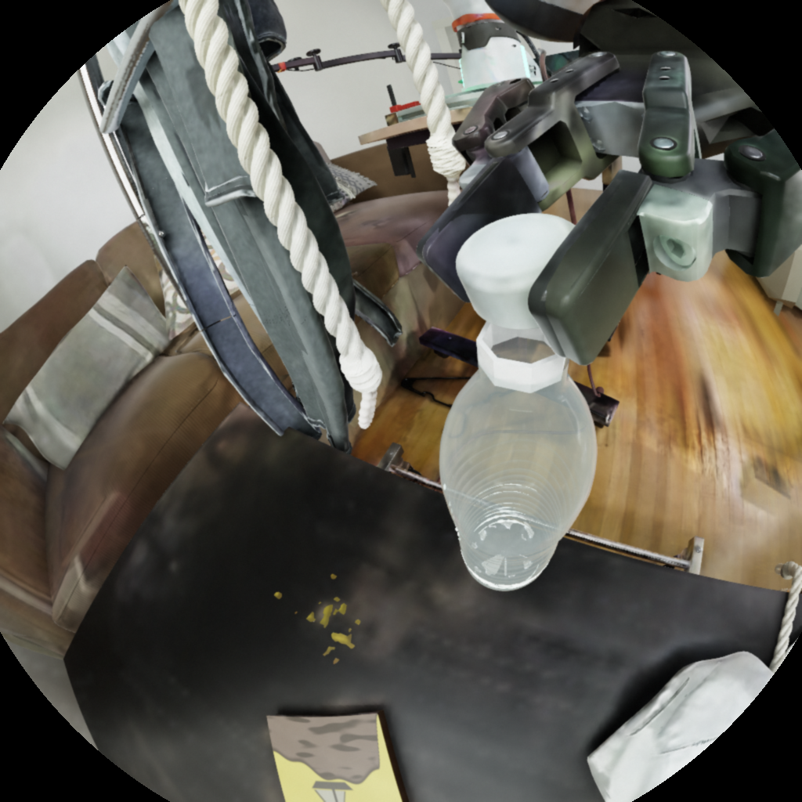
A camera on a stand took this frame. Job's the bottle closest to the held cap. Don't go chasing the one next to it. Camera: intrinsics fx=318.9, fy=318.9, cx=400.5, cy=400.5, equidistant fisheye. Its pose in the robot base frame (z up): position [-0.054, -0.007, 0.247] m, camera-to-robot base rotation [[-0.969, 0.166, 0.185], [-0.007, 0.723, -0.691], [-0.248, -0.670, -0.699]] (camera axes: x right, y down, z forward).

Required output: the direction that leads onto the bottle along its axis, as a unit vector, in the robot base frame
[0.00, 0.00, -1.00]

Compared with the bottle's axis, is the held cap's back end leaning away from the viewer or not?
no

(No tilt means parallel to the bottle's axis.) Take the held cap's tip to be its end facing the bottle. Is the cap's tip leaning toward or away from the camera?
It's leaning away from the camera.

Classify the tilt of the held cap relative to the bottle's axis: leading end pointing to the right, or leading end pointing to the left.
right

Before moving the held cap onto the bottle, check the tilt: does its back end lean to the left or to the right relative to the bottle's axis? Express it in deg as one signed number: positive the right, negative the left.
-10.7

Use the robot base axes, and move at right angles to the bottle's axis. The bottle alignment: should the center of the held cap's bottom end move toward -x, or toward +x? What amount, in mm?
+x, 3 mm

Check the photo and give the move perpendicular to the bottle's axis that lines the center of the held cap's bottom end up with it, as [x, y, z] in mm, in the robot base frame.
[2.5, 2.0, 0.0]

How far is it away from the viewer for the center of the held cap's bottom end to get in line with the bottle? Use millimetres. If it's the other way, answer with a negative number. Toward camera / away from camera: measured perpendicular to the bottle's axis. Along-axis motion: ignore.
-3

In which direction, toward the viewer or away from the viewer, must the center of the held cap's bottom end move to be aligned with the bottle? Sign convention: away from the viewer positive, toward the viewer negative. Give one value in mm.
-3
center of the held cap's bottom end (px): (529, 284)
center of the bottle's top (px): (523, 335)
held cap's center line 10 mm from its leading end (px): (519, 250)
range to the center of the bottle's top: 8.3 cm
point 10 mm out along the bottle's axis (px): (522, 301)
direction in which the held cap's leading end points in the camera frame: [0.47, 0.51, 0.72]
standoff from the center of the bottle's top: 13 mm
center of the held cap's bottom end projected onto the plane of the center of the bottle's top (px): (530, 329)
